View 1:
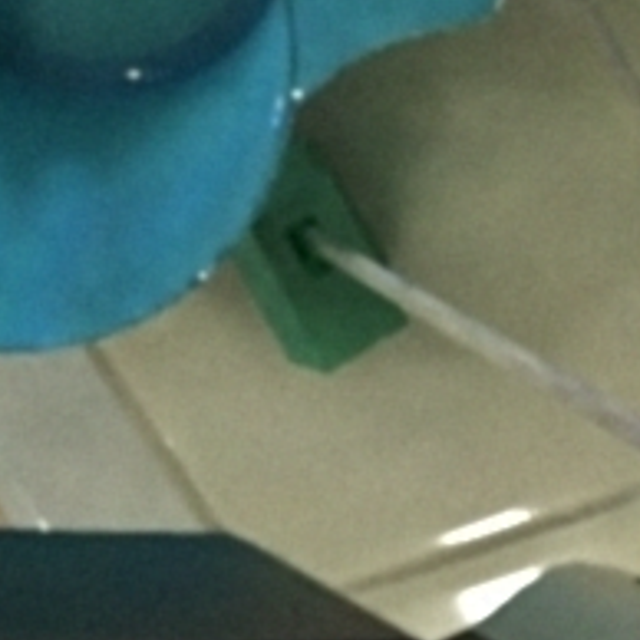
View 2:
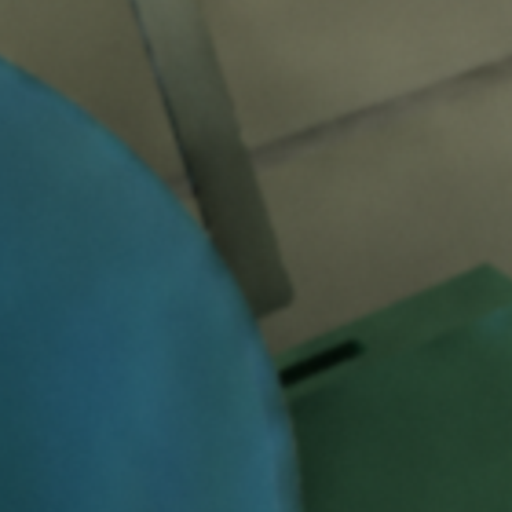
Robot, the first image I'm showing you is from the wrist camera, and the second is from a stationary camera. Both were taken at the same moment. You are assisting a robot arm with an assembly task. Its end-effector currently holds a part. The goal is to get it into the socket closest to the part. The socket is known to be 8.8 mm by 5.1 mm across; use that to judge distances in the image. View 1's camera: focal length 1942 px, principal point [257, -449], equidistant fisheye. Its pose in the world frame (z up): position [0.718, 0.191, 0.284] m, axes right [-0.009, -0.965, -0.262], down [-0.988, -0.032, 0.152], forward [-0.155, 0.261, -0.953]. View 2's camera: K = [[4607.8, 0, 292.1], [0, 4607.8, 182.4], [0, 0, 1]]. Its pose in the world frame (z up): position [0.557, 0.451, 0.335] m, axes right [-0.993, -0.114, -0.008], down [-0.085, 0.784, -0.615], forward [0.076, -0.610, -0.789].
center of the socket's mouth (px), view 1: [312, 247]
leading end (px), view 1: [317, 241]
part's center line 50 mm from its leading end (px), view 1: [430, 311]
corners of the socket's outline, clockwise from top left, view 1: [282, 230], [312, 212], [341, 265], [311, 283]
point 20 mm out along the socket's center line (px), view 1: [365, 256]
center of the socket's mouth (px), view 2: [310, 366]
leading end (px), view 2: [266, 312]
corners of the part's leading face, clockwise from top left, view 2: [235, 322], [291, 297], [297, 301], [241, 326]
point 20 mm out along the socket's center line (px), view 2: [216, 126]
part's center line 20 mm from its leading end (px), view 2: [191, 72]
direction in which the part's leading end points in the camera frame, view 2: [0.28, 0.90, 0.34]
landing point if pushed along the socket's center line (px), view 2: [291, 376]
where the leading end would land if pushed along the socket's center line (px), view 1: [303, 239]
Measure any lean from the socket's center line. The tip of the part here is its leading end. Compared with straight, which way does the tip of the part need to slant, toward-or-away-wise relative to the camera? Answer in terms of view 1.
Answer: Toward the camera
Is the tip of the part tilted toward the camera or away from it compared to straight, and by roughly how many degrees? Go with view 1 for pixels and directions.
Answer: Away from the camera, 4.5°
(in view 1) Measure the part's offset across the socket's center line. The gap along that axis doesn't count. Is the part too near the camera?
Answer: Yes
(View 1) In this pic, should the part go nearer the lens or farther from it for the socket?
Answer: Farther
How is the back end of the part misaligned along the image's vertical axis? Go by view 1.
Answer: Tilted down
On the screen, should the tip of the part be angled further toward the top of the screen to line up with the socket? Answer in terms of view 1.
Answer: No
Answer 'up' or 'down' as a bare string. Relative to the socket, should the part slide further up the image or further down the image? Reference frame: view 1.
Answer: down
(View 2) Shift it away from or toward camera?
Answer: Away
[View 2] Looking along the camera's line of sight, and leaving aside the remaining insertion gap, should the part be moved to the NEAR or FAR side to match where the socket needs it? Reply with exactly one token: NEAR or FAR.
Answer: FAR
